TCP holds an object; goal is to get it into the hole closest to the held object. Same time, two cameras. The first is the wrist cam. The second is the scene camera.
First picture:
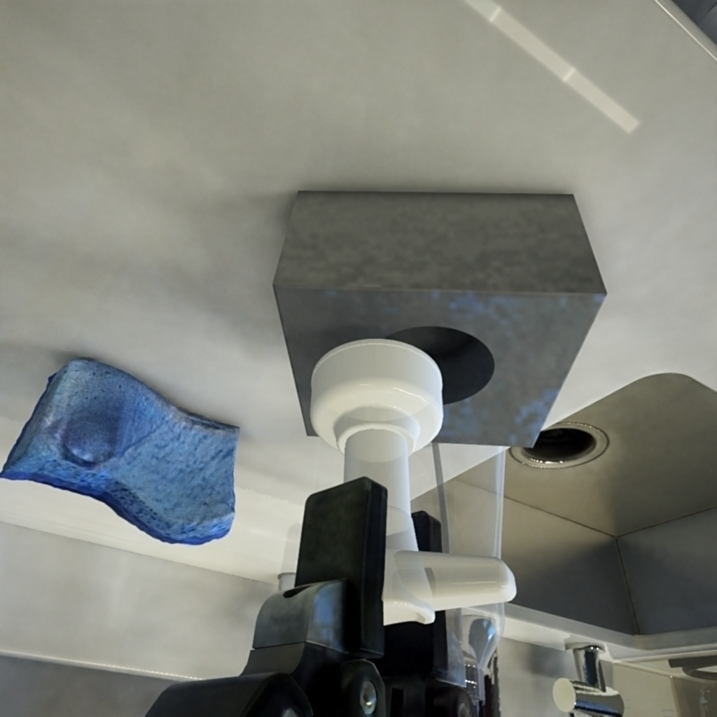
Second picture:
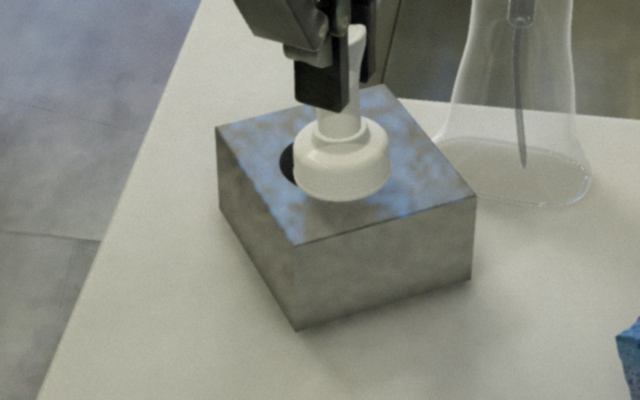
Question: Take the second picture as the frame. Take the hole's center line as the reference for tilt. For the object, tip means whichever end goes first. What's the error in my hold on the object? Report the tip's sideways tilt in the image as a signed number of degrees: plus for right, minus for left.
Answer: 4°
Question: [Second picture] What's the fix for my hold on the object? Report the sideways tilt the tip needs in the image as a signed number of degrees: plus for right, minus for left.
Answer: -4°
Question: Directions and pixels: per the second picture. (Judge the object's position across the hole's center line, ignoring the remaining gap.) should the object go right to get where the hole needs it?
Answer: no
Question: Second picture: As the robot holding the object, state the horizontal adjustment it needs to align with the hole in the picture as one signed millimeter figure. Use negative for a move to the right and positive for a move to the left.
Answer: +6 mm
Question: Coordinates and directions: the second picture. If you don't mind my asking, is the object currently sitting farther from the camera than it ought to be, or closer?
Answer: closer
